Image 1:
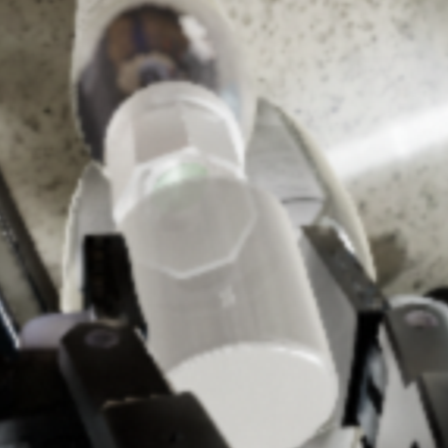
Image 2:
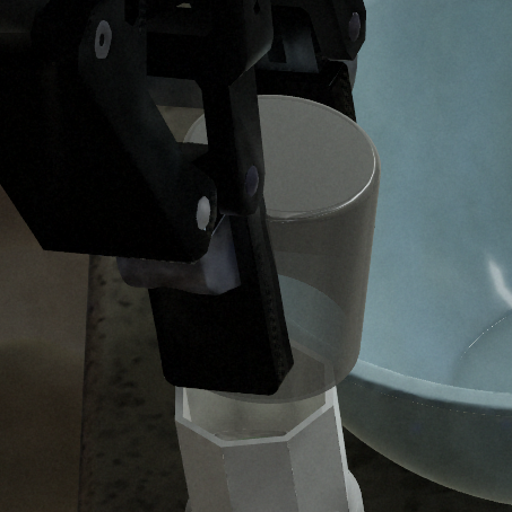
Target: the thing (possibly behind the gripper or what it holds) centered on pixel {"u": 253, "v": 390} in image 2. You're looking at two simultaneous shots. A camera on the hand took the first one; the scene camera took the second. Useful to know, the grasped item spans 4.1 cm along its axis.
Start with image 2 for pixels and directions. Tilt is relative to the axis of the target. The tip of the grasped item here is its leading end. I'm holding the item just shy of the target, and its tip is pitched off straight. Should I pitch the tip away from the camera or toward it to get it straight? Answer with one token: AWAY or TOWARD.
TOWARD

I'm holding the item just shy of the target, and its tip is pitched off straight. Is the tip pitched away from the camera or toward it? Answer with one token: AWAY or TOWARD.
AWAY

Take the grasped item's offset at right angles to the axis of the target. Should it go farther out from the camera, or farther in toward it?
Farther in toward the camera, 1.0 mm.

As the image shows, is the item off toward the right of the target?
Yes

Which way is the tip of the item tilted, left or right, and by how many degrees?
Left, 12 degrees
